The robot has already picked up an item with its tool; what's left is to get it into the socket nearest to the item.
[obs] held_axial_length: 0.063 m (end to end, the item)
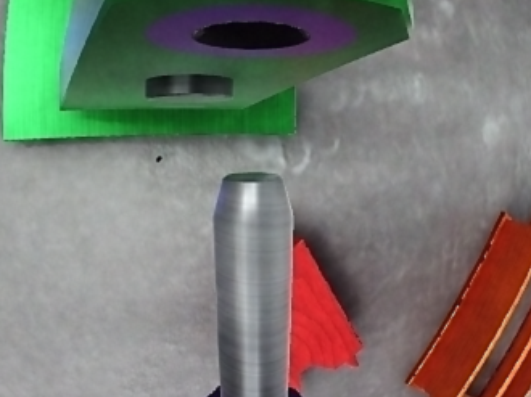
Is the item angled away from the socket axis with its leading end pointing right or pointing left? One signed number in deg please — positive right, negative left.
0
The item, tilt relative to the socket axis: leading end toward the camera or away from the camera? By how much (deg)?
0°
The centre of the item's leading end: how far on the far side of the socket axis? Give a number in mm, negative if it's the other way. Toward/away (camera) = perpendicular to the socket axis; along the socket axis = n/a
4.6
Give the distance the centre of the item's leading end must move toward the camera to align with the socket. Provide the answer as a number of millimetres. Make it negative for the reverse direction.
4.6
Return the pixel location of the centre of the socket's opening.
[250, 35]
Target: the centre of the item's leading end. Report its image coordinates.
[252, 175]
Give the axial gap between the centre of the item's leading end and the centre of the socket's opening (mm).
12.7 mm
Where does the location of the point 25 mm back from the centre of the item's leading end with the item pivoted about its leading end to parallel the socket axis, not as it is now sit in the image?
[253, 386]
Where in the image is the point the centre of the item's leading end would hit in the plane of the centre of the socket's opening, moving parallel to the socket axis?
[251, 46]
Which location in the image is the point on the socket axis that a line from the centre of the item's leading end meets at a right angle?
[251, 182]
